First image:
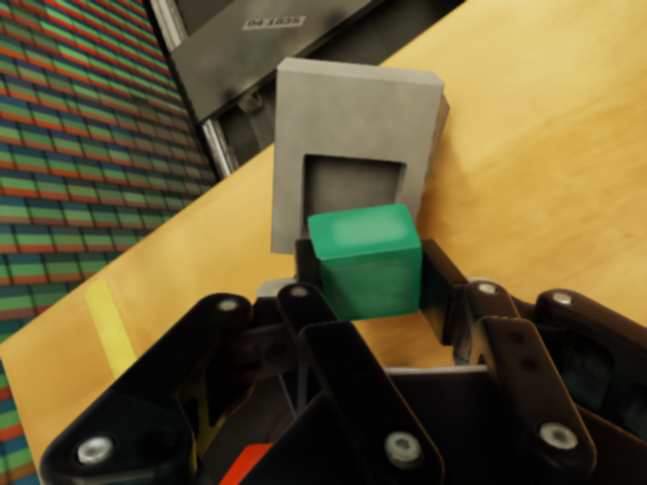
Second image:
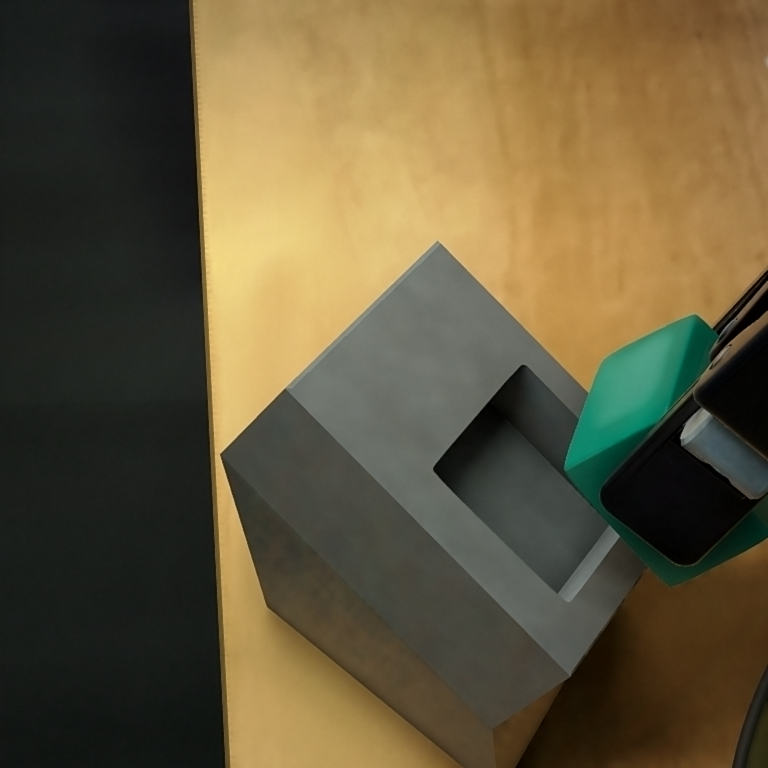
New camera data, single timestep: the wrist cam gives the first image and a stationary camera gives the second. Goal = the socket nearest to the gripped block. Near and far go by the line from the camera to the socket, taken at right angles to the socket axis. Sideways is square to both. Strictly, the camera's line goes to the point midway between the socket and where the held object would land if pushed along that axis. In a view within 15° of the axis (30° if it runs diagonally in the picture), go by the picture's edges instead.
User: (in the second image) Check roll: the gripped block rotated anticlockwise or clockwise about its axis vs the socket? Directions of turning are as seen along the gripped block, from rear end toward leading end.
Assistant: anticlockwise
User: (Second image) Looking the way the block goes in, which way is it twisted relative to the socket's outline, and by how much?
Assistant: Counterclockwise, 10°
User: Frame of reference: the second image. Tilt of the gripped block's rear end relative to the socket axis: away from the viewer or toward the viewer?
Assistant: away
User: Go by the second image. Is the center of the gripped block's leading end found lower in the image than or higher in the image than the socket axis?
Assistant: lower
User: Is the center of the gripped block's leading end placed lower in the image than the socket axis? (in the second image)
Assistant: yes
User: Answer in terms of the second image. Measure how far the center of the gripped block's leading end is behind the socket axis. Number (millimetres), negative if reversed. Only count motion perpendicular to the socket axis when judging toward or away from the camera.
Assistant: 6
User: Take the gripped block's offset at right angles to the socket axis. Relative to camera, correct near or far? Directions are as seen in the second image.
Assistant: Near
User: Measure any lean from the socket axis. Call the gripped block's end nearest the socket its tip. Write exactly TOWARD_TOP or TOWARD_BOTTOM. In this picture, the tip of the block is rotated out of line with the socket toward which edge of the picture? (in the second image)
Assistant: TOWARD_TOP
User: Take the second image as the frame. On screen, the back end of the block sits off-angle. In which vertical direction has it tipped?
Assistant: Down
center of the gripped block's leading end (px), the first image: (358, 243)
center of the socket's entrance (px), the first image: (349, 202)
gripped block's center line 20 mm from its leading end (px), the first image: (365, 281)
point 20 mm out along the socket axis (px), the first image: (349, 224)
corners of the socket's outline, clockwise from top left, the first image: (303, 152), (407, 162), (392, 247), (297, 238)
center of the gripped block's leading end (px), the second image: (633, 473)
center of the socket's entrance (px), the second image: (544, 480)
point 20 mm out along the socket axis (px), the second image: (604, 432)
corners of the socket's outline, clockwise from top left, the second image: (523, 362), (652, 492), (567, 607), (428, 467)
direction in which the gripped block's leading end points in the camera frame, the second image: [-0.71, 0.39, 0.58]
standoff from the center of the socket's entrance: 14 mm
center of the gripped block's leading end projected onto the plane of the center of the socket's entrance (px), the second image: (591, 505)
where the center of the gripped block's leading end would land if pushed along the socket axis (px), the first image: (358, 226)
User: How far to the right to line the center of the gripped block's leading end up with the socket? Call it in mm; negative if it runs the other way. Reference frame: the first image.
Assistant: -3
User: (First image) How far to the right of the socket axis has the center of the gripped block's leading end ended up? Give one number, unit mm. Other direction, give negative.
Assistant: 3
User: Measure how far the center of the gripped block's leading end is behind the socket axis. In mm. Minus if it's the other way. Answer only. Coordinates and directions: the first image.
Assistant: 11
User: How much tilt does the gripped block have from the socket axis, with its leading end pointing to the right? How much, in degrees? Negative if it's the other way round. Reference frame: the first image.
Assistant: -7
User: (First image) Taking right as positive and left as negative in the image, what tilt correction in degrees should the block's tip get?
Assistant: 7°
